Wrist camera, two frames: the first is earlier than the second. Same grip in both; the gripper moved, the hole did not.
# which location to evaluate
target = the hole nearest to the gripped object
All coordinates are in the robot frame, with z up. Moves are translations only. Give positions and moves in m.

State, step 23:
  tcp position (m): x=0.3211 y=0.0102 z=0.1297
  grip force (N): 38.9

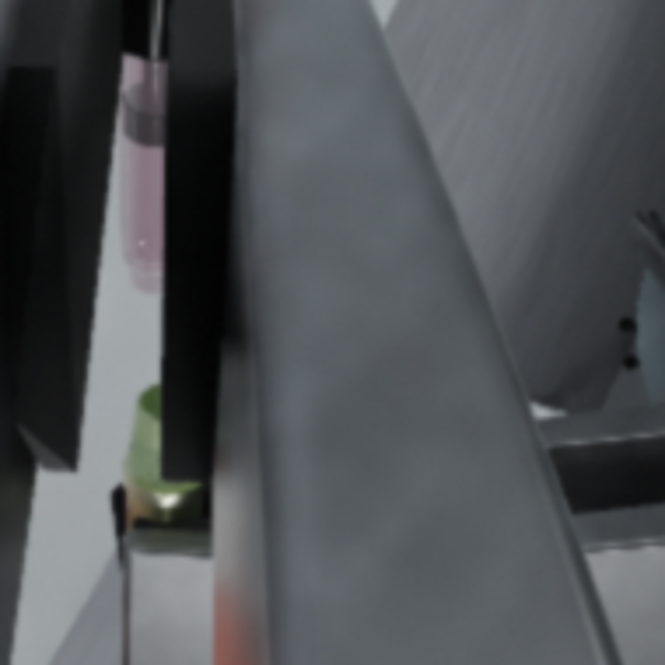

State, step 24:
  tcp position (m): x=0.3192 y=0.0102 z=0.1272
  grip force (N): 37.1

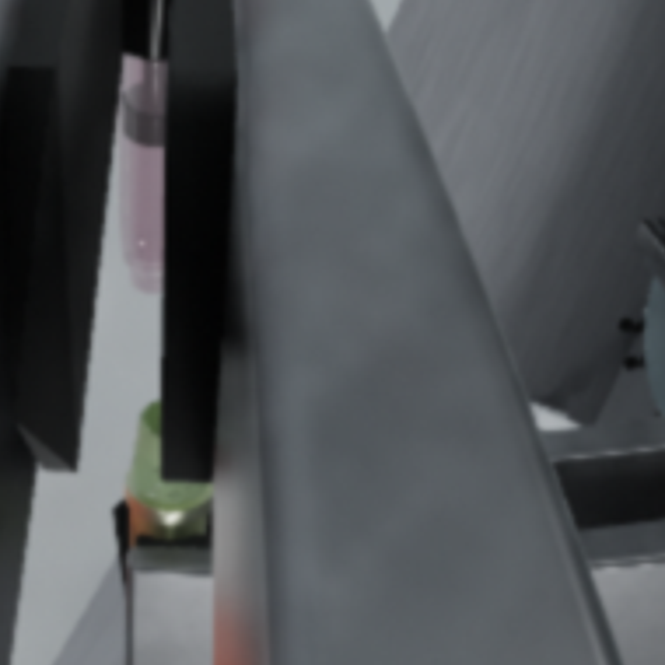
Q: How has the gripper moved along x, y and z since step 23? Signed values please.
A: x=-0.0019 y=0.0000 z=-0.0025
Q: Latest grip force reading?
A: 37.1 N
